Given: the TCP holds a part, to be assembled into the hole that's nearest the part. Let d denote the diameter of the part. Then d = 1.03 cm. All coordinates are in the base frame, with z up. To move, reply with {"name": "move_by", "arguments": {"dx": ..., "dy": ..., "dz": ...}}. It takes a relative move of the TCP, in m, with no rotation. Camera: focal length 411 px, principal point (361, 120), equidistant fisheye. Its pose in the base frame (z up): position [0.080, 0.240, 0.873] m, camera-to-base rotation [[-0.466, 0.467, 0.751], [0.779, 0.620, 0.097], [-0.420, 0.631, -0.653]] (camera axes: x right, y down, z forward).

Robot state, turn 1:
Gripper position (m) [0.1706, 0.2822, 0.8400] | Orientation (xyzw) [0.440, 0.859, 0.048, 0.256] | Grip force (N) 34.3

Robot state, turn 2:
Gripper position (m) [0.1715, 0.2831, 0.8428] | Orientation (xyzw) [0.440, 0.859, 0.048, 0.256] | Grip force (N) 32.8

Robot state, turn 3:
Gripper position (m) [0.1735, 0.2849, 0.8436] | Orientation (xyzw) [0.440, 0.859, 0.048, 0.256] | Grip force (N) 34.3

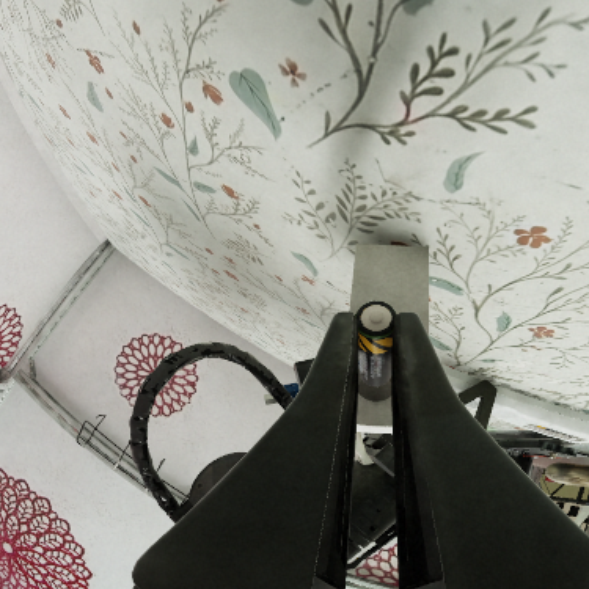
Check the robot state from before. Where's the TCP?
[0.1735, 0.2849, 0.8436]
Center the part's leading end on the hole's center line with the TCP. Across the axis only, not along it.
{"name": "move_by", "arguments": {"dx": -0.0002, "dy": 0.0003, "dz": -0.0001}}
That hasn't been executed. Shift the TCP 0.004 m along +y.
{"name": "move_by", "arguments": {"dx": 0.0000, "dy": 0.0040, "dz": 0.0000}}
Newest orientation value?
[0.440, 0.859, 0.048, 0.256]
